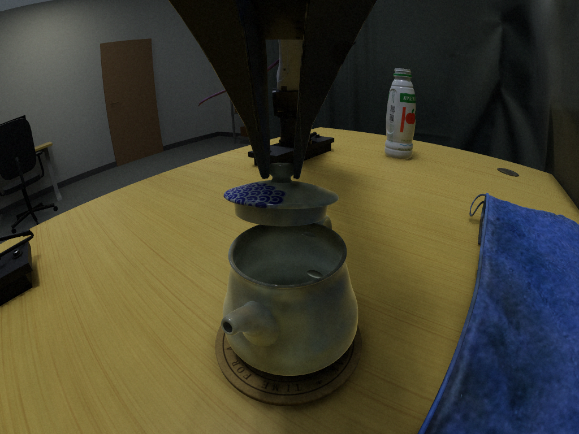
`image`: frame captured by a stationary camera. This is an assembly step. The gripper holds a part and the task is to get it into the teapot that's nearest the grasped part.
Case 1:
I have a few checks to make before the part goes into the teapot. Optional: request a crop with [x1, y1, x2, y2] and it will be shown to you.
[170, 140, 390, 360]
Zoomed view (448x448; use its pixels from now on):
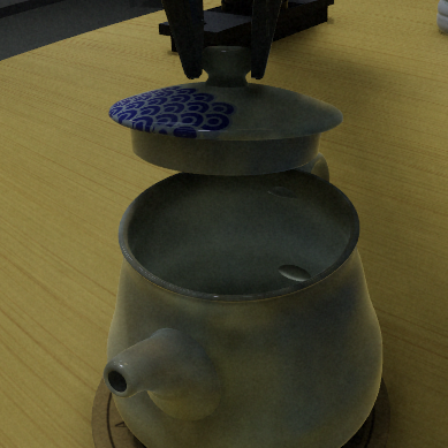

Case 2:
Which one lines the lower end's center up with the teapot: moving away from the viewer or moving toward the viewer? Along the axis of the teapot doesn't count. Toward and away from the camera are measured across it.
toward

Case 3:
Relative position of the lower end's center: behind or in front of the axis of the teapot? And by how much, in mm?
behind, 18 mm

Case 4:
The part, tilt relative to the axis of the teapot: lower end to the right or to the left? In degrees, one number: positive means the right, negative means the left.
-4

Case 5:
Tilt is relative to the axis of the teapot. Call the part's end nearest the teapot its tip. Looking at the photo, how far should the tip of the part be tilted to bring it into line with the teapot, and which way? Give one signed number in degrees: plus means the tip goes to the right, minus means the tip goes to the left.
4°
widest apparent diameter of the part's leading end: 186 px
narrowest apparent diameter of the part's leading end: 48 px
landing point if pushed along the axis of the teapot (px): (227, 182)

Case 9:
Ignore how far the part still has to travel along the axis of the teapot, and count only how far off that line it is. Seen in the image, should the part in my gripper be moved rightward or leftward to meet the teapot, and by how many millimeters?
Rightward, 3 mm

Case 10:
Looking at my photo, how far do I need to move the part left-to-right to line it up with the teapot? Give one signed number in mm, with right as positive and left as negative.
+3 mm
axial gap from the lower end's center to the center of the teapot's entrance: 11 mm
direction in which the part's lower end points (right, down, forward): [-0.03, 0.96, 0.26]
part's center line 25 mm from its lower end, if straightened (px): (220, 62)
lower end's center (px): (225, 149)
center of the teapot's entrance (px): (238, 217)

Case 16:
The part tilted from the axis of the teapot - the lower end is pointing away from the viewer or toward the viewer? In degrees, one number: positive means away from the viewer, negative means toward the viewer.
-12

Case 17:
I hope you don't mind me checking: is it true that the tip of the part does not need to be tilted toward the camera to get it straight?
Yes
